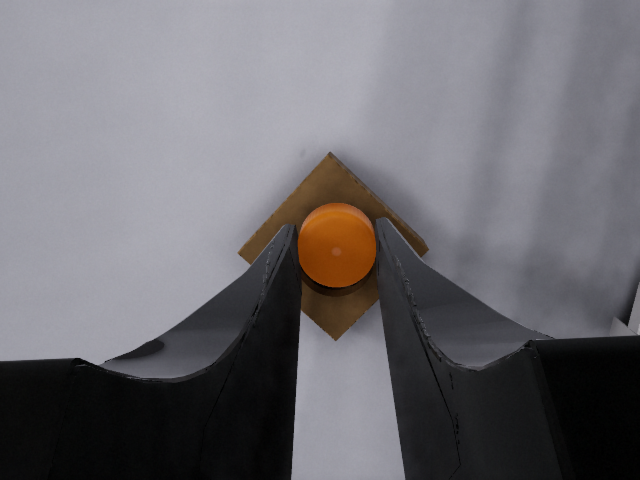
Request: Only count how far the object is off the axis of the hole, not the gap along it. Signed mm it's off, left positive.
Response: -0.7 mm

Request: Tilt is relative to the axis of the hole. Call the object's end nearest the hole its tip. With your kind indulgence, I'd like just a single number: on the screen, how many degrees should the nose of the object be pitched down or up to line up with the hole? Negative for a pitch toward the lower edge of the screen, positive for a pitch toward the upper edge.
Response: -4°

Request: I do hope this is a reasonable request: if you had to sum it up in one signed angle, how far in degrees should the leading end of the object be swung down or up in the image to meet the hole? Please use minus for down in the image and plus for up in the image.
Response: -4°

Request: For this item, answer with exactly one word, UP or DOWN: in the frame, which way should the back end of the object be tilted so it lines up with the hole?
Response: UP

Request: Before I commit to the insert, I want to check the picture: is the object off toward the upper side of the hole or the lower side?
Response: It's off toward the upper side in the picture.

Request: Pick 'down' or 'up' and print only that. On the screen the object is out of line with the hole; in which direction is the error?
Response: up
